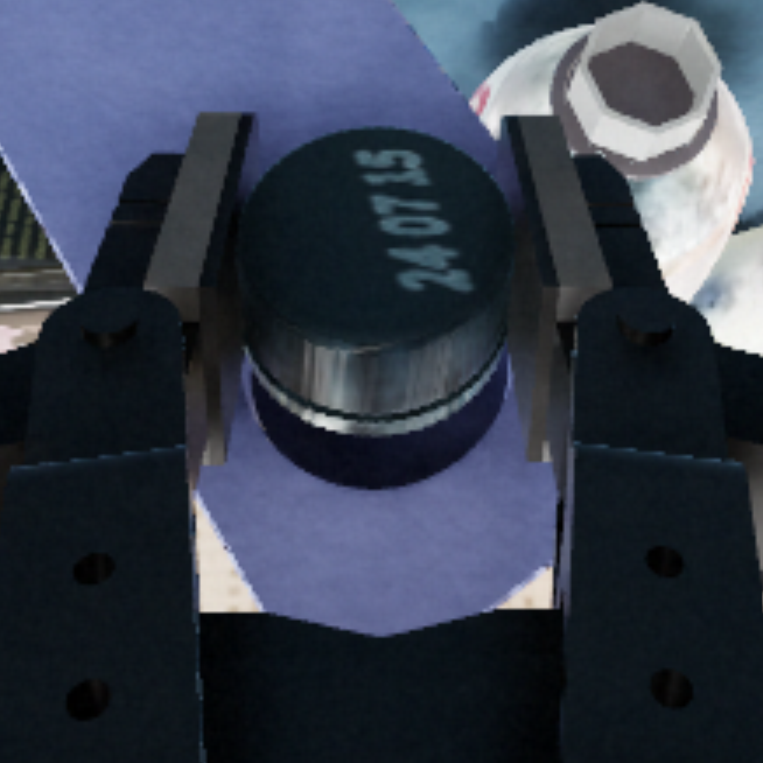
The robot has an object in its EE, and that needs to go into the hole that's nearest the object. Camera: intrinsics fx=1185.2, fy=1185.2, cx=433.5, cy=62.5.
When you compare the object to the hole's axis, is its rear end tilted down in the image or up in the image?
Up

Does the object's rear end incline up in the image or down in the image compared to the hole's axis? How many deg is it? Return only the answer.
Up, 20°

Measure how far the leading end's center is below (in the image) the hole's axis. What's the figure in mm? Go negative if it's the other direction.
-1.6

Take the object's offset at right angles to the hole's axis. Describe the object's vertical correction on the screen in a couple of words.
Move it down

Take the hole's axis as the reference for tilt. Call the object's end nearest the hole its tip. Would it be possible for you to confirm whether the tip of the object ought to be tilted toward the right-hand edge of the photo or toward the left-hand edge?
It ought to be tilted toward the right-hand edge.

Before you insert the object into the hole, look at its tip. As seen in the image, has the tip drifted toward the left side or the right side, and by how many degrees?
The left side, 2 degrees
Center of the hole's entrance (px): (378, 345)
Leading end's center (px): (375, 314)
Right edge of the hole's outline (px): (516, 346)
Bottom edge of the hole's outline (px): (375, 492)
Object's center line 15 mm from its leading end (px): (379, 237)
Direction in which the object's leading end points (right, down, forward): [-0.06, 0.70, 0.71]
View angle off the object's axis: 33°
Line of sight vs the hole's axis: 11°

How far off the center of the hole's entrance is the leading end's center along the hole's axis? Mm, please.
Unclear when looking along the axis: roughly 0 to 13 mm. A look from the side would settle it.
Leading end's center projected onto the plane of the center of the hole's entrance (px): (377, 332)
